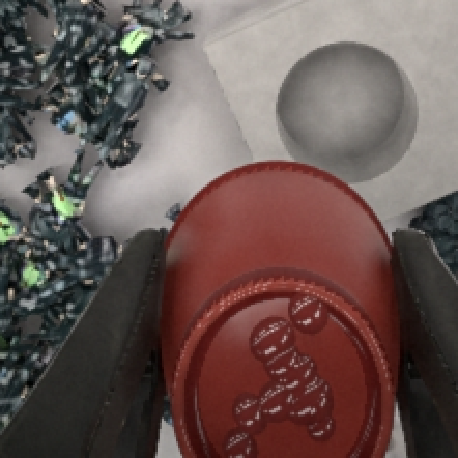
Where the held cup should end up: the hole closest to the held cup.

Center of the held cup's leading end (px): (277, 286)
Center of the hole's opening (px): (346, 112)
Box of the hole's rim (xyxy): [275, 42, 417, 183]
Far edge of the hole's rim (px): (362, 182)
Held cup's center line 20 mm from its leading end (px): (280, 347)
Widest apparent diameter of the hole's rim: 142 px
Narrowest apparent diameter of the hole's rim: 141 px
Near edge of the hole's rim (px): (331, 43)
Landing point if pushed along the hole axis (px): (273, 118)
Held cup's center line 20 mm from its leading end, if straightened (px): (280, 378)
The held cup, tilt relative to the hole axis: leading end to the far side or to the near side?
Far side
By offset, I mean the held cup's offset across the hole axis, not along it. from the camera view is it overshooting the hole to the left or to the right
to the left
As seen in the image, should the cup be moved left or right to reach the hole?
Right
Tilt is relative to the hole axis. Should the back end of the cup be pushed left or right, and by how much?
Left, 2°
